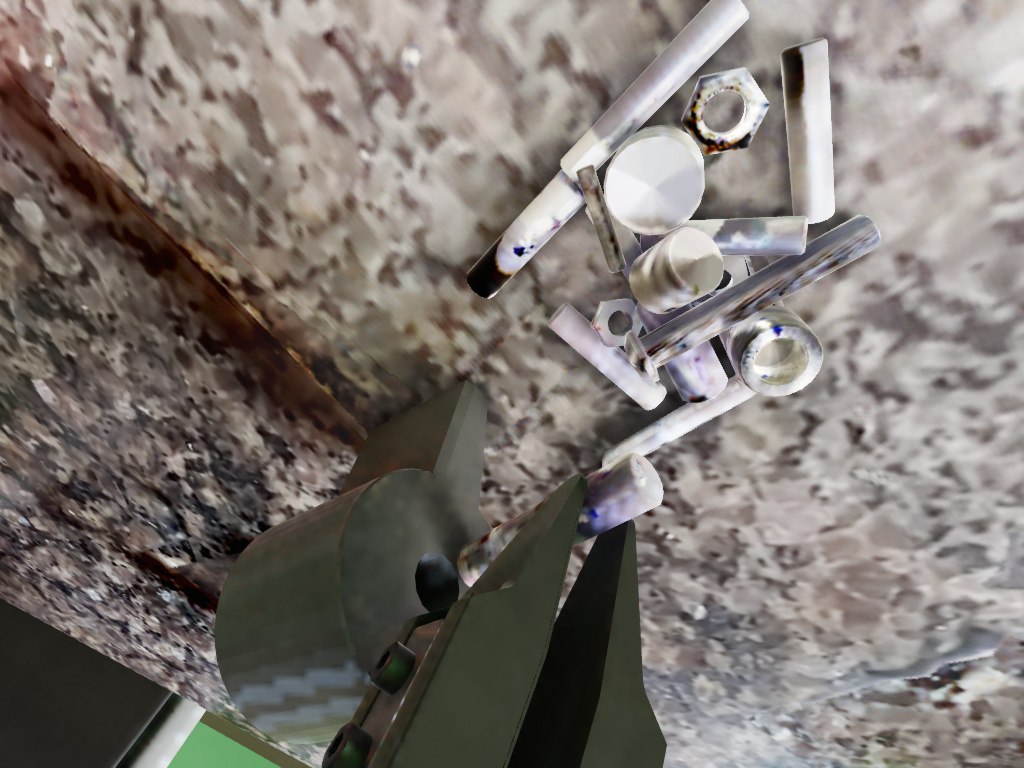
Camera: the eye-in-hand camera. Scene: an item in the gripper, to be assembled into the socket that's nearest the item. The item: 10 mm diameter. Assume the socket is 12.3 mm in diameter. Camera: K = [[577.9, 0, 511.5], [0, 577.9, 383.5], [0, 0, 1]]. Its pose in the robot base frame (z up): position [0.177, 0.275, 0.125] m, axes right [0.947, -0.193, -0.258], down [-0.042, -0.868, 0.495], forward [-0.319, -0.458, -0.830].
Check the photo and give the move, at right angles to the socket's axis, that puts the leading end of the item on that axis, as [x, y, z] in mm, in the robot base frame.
[-2.2, 4.8, 8.2]
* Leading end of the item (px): [473, 568]
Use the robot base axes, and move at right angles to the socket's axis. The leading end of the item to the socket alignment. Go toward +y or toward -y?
+y
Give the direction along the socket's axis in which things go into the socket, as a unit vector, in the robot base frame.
[-0.91, -0.41, 0.00]
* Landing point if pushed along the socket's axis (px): [467, 570]
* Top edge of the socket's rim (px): [430, 552]
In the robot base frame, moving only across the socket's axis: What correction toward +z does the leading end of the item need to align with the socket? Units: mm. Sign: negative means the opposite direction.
8
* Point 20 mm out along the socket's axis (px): [519, 558]
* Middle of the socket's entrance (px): [437, 583]
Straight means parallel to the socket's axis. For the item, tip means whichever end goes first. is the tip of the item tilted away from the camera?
yes
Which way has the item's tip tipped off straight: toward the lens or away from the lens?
Away from the lens, by 6°.
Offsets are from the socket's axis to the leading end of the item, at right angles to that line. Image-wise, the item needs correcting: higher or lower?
Lower
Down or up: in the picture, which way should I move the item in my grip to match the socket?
down
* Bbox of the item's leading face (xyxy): [454, 545, 490, 592]
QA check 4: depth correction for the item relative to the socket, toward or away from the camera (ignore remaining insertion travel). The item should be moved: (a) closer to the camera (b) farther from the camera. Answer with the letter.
a
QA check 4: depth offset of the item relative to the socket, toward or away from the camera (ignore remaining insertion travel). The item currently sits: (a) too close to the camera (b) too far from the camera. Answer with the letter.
b
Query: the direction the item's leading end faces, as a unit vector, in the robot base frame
[-0.84, -0.55, 0.00]
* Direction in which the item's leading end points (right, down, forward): [-0.69, 0.51, 0.52]
